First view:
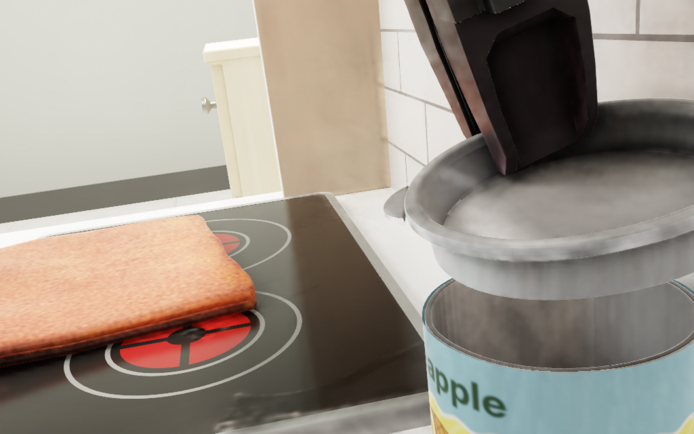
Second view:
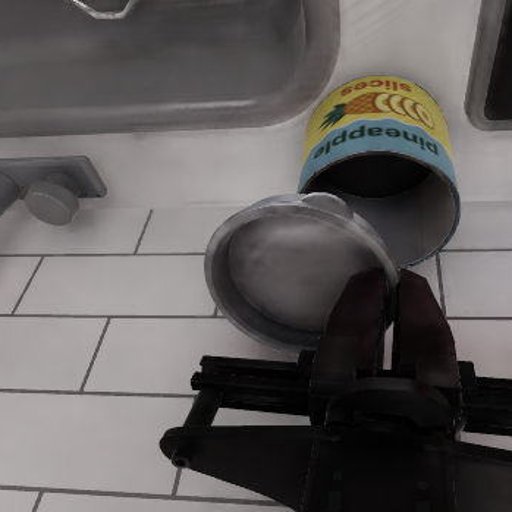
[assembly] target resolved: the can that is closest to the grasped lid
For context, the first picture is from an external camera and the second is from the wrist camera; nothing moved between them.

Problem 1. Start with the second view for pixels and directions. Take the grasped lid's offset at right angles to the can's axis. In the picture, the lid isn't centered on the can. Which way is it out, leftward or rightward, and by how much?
Leftward, 23.8 mm

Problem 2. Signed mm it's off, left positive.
23.8 mm

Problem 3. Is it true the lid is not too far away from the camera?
Yes

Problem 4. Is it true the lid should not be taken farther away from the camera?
No

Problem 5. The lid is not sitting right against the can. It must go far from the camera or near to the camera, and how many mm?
Far from the camera, by 3.0 mm.

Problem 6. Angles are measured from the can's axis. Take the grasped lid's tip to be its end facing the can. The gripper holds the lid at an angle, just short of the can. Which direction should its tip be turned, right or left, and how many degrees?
Left, 6 degrees

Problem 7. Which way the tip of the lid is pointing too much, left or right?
It points too much to the right.

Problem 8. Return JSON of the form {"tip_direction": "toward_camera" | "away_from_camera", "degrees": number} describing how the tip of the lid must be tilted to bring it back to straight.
{"tip_direction": "toward_camera", "degrees": 10}

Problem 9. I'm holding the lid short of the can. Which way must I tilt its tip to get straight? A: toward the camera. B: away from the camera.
A

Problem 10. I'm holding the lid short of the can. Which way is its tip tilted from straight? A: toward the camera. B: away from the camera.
B
